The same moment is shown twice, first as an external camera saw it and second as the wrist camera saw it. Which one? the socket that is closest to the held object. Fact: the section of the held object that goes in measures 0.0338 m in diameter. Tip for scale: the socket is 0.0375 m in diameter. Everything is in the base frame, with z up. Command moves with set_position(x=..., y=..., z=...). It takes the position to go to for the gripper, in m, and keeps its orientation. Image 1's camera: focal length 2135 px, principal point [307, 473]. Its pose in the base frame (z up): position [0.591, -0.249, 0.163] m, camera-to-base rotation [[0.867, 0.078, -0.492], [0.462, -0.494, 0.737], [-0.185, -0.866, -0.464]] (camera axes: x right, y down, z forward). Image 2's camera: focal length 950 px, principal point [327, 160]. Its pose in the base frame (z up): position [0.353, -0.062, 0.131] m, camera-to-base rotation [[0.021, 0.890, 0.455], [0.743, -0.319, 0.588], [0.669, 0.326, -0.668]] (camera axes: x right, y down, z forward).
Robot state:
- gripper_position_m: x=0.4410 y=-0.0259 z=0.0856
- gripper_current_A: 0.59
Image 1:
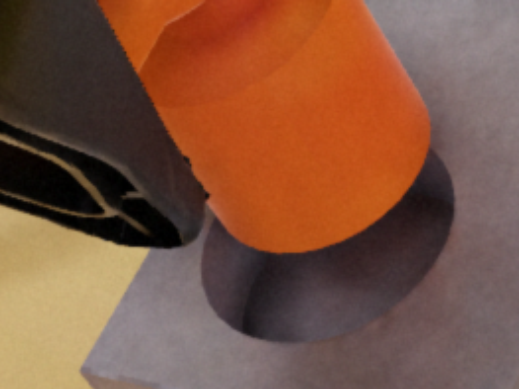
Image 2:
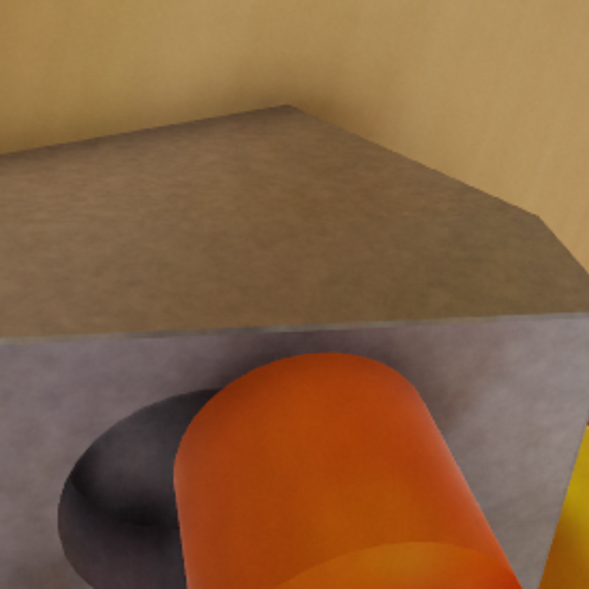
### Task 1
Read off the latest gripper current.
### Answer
0.59 A
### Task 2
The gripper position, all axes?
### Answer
x=0.4410 y=-0.0259 z=0.0856
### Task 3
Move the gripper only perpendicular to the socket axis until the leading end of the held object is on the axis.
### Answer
set_position(x=0.4463, y=-0.0370, z=0.0796)
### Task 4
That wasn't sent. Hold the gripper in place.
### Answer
set_position(x=0.4410, y=-0.0259, z=0.0856)
